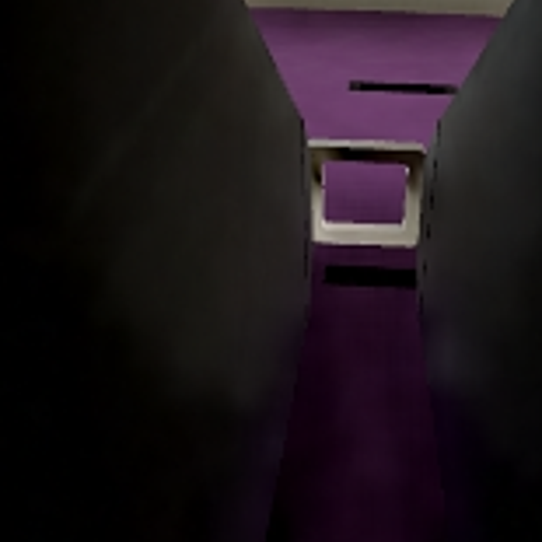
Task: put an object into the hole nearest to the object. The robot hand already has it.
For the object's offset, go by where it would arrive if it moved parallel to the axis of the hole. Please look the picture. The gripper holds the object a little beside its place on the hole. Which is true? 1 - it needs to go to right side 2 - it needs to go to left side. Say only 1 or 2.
1

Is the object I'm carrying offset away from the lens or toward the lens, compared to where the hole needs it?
It's offset away from the lens.

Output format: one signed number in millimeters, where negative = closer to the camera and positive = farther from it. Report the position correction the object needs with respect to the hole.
-2.9

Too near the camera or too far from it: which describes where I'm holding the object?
Too far from it.
